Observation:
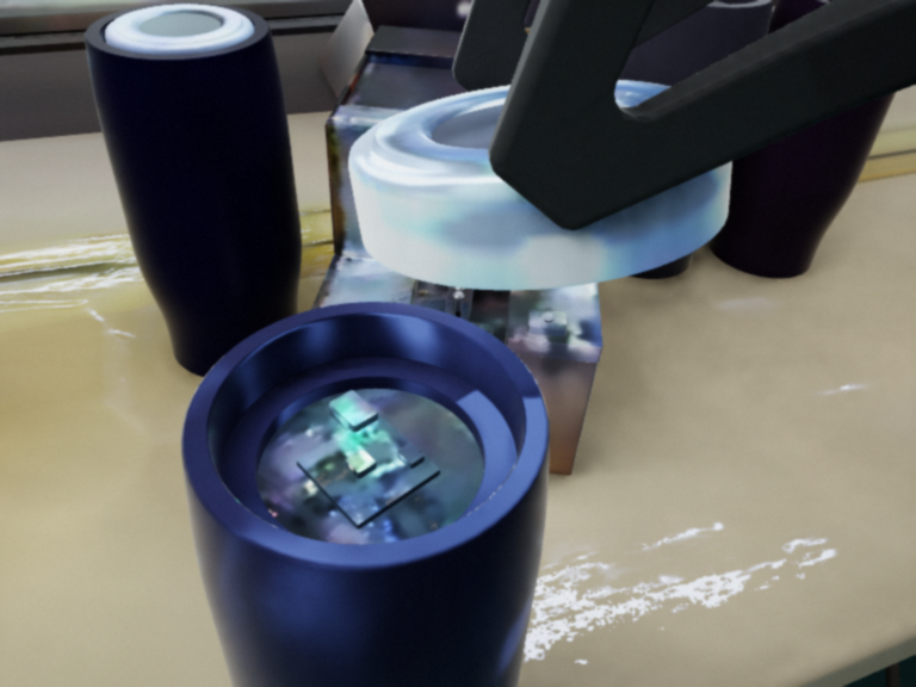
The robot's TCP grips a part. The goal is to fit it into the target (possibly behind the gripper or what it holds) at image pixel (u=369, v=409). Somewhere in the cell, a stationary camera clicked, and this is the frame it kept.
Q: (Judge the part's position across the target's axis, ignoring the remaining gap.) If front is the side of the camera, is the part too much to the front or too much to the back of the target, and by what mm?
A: Too much to the back, 6 mm.
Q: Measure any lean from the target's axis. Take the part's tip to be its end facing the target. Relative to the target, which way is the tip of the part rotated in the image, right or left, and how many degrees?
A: Right, 9 degrees
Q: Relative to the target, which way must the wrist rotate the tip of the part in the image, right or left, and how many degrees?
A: Left, 9 degrees
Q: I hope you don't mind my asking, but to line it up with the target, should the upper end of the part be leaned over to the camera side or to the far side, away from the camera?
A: Camera side
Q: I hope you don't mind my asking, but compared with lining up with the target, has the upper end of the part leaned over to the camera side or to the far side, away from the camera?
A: Far side
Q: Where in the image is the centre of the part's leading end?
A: (538, 210)
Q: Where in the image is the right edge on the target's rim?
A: (525, 416)
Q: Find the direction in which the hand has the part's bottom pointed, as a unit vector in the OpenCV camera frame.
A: [0.11, 0.86, 0.50]
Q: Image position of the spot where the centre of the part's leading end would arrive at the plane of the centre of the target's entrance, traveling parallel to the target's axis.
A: (513, 393)
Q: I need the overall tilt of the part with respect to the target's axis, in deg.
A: 14 degrees
